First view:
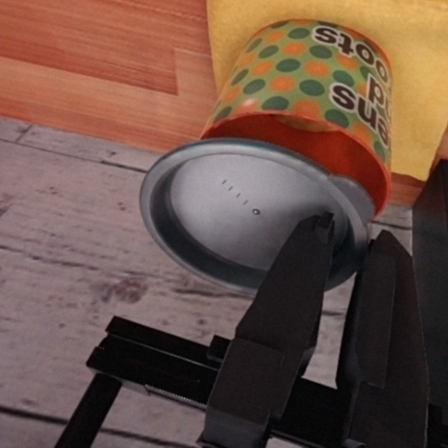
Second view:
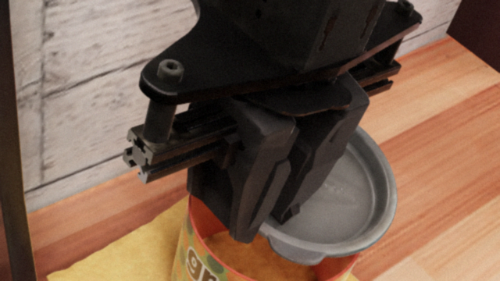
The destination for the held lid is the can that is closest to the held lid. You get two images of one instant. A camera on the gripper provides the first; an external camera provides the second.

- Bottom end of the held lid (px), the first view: [257, 213]
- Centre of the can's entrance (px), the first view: [290, 183]
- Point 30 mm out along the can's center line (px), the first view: [267, 274]
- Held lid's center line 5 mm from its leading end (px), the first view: [253, 227]
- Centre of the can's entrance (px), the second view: [277, 211]
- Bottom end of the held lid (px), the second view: [301, 179]
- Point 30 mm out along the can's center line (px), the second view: [299, 153]
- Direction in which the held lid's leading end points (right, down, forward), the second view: [-0.30, 0.61, 0.73]
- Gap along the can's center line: 12.9 mm
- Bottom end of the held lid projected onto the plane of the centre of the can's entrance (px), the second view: [292, 203]
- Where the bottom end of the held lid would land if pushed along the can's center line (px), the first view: [268, 178]
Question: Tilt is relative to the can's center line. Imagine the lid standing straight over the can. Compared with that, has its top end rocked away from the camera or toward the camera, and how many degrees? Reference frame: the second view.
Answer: Toward the camera, 3 degrees.
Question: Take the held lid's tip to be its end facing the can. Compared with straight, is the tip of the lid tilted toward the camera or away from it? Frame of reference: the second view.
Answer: The tip is tilted 3° away from the camera.
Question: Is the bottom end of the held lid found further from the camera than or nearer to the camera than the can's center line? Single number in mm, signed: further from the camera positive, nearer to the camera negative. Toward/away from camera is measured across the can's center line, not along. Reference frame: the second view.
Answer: 6.2
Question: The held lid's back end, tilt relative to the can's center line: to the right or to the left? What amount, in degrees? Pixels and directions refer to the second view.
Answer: 7 degrees right
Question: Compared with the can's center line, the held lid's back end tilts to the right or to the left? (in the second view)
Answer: Right
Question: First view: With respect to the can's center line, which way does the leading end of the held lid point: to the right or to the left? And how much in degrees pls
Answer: 2 degrees right
